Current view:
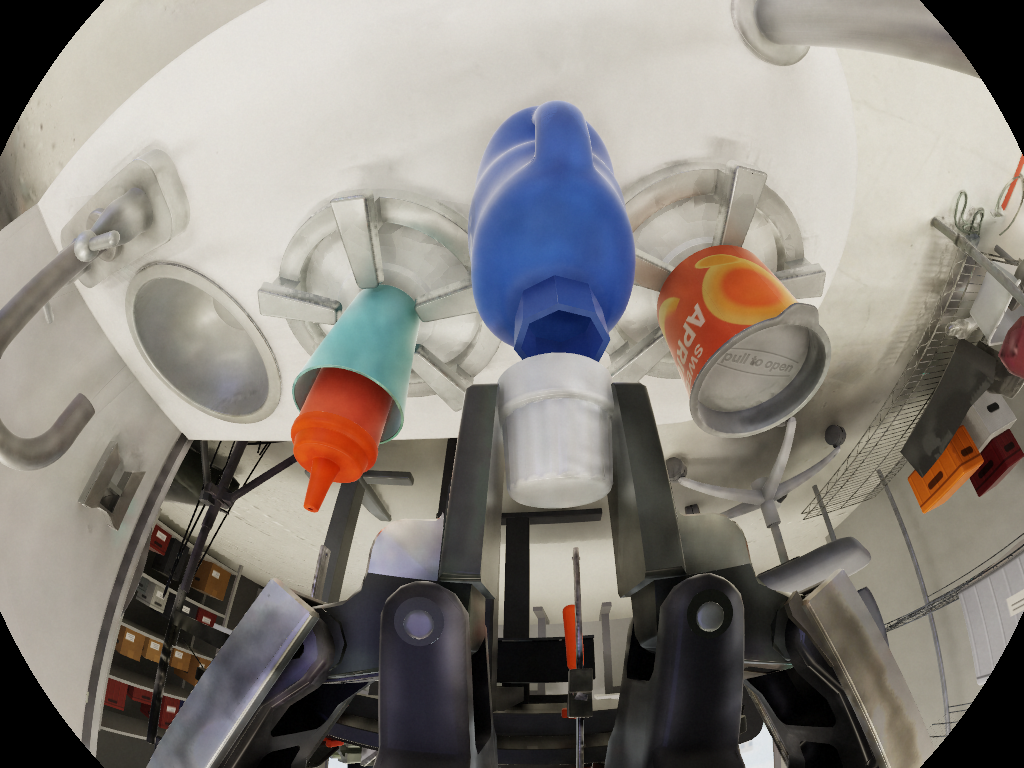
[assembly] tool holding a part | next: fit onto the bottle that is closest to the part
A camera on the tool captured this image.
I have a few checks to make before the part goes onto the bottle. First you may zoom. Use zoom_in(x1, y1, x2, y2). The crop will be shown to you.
zoom_in(430, 220, 740, 530)
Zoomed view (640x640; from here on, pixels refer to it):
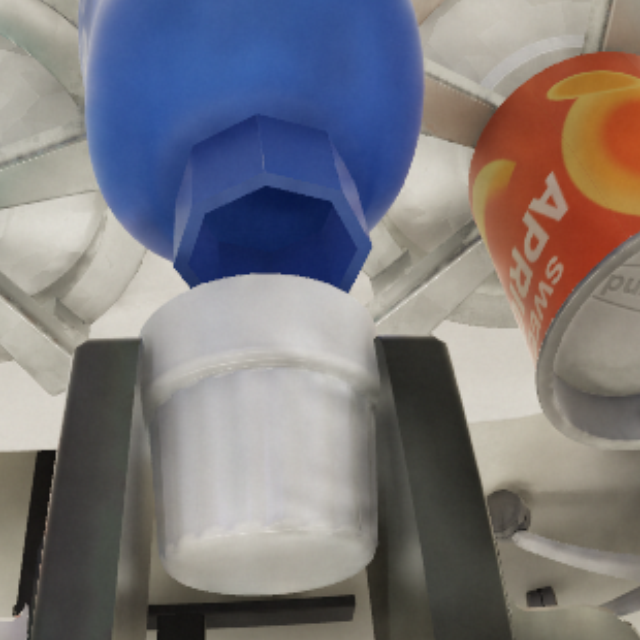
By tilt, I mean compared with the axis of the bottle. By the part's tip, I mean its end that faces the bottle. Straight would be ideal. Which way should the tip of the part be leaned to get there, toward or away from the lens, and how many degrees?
Away from the lens, 10°
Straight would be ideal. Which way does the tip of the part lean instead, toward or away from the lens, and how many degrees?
Toward the lens, 10°
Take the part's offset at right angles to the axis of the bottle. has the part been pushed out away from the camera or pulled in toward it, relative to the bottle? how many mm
pushed out away from the camera, 8.6 mm
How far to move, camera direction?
8.6 mm toward the camera.
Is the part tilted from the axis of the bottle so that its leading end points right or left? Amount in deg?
Right, 1°
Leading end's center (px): (257, 347)
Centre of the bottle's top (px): (273, 257)
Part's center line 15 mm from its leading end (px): (264, 481)
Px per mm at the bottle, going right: 10.2
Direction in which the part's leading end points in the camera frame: [0.01, -0.82, 0.57]
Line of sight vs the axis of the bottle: 39°
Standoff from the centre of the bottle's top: 3.6 mm
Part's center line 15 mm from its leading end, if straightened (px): (265, 466)
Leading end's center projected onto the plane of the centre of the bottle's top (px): (255, 322)
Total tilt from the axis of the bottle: 10°
